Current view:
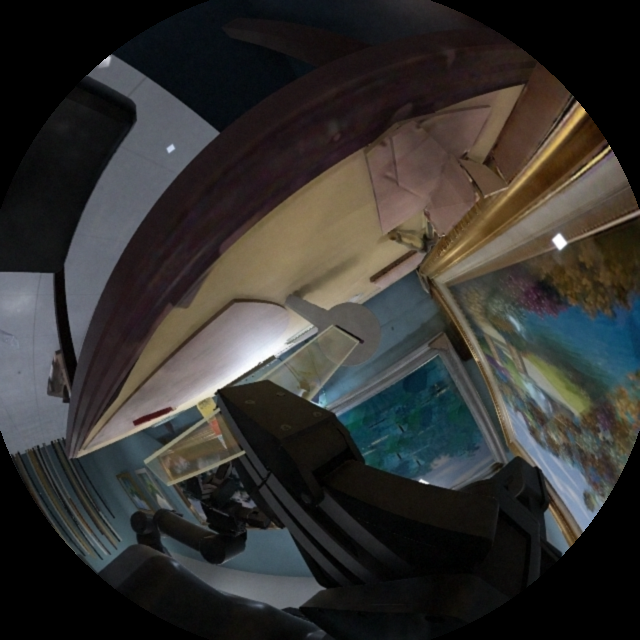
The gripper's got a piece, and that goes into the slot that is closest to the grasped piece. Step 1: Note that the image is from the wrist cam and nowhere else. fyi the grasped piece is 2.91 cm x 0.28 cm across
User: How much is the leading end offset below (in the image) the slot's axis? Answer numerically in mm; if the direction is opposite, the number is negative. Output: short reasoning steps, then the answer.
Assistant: Leading end at (345, 333), slot at (349, 334)
Gap along the axis ≈ 33.7 mm
Pushed straight in, it lands at (347, 332)
Its miss has a component of 1.6 px up in the image
Scale that way ≈ 0.95 px/mm
Offset = 1.6 / 0.95 = 1.7 mm
Answer: -1.7
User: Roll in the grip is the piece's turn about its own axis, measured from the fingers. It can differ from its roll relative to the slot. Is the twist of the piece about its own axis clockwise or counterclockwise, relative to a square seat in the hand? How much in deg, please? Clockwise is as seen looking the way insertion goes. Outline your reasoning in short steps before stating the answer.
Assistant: Across its leading end, its midline runs from (332, 325) to (359, 341)
Square in the fingers, that would run from (332, 325) to (359, 341)
So it's rolled about 0°
Answer: 0 degrees
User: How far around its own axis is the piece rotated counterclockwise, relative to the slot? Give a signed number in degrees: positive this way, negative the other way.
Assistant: -1
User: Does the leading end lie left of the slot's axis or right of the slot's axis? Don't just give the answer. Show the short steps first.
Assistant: Leading end at (345, 333), slot at (349, 334)
Gap along the axis ≈ 33.7 mm
Pushed straight in, it lands at (347, 332)
Its miss has a component of 2.1 px left
Scale that way ≈ 0.95 px/mm
Offset = 2.1 / 0.95 = 2.2 mm
Answer: Left
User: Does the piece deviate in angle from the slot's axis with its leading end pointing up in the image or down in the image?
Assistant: Up
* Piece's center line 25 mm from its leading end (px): (337, 341)
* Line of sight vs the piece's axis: 22 degrees
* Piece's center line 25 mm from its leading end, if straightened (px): (344, 334)
